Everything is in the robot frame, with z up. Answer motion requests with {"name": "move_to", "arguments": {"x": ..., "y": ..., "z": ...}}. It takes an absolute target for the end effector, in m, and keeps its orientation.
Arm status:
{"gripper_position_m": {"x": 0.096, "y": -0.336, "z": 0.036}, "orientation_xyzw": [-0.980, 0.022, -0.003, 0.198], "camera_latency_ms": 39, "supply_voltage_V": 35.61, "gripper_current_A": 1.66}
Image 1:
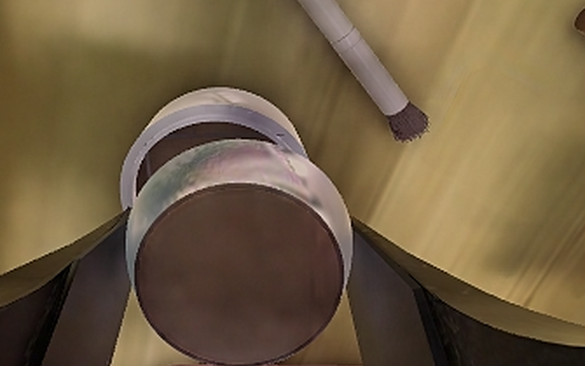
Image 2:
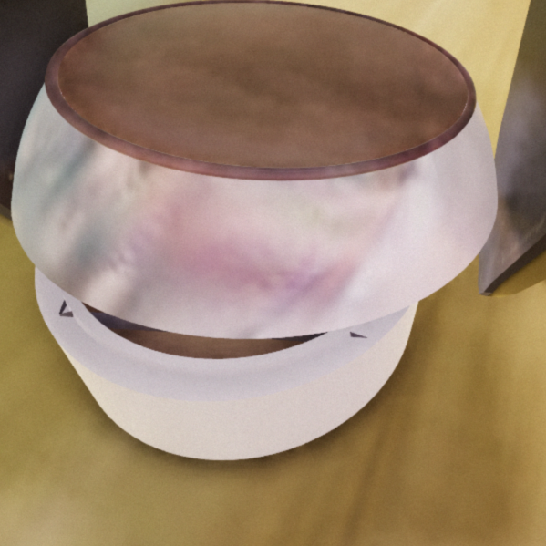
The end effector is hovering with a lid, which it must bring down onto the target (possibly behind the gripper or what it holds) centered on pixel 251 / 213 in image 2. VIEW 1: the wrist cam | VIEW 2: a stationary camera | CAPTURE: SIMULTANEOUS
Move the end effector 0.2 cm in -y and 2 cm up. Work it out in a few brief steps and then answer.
Now at {"x": 0.096, "y": -0.336, "z": 0.036}
Move by {"x": 0.000, "y": -0.002, "z": 0.020}
x: 0.096 + 0.000 = 0.096
y: -0.336 - 0.002 = -0.338
z: 0.036 + 0.020 = 0.056
=> {"name": "move_to", "arguments": {"x": 0.096, "y": -0.338, "z": 0.056}}

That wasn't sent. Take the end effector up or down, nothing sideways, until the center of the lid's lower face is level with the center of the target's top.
{"name": "move_to", "arguments": {"x": 0.096, "y": -0.336, "z": 0.016}}
